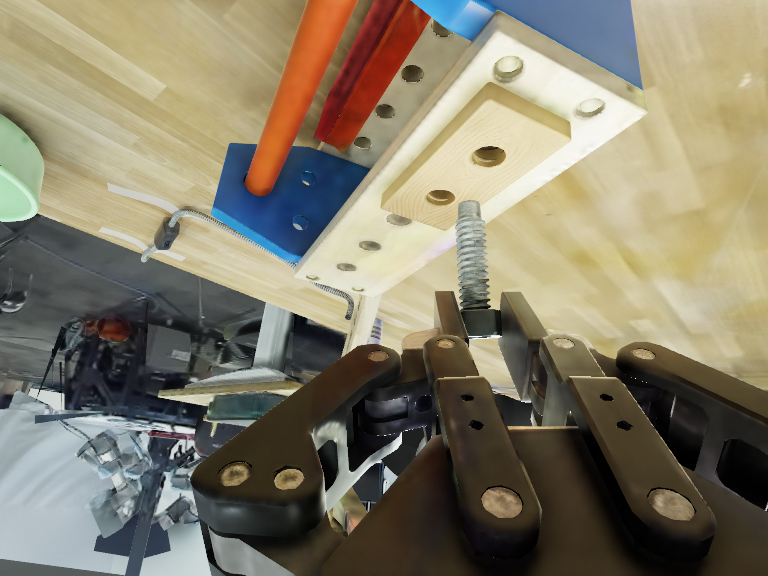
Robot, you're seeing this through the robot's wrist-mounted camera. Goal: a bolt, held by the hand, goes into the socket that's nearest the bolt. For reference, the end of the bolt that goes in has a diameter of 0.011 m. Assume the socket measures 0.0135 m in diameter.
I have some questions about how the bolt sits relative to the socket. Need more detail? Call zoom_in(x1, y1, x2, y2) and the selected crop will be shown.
zoom_in(330, 110, 580, 360)
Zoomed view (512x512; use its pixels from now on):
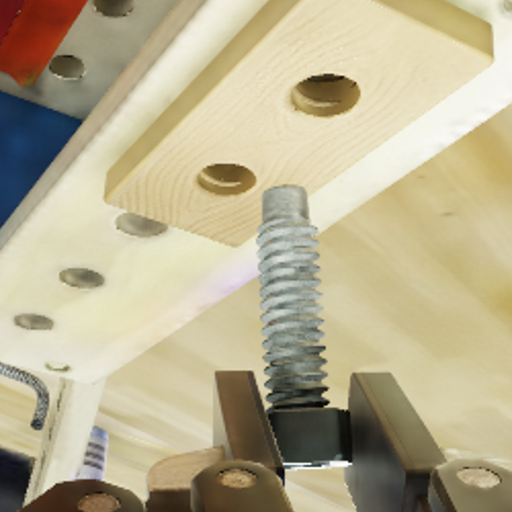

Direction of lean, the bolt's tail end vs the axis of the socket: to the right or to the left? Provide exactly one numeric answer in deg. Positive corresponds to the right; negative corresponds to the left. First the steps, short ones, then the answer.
Leading end at (284, 191)
50 mm back along its center line: (301, 461)
If it were straight, that would be at (275, 449)
The difference has a component of 25.1 px to the right
At about 5.94 px/mm, that's 25.1 / 5.94 = 4.2 mm
Its tail end leans asin(4.2 / 50) = 5° that way, so its leading end points to the left
=> 5

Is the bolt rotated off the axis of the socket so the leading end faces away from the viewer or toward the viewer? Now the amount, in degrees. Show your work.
If it were straight, the bolt would be seen about 58° from end-on
It's seen about 71° from end-on
Its tail end leans 71 - 58 = 13° away from the viewer, so its leading end points toward the viewer
=> 13 degrees toward

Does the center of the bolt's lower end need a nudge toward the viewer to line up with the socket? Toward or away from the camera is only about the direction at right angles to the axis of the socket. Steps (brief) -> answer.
Leading end at (284, 191), socket at (325, 97)
Gap along the axis ≈ 25.3 mm
Pushed straight in, it lands at (287, 79)
Its miss has a component of 18.4 px toward the viewer
Scale that way ≈ 3.25 px/mm
Offset = 18.4 / 3.25 = 5.7 mm
=> No
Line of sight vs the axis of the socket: 53 degrees
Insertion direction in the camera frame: [0.09, -0.92, 0.37]
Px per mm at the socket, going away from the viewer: 3.2
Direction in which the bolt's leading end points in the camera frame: [-0.03, -0.98, 0.17]
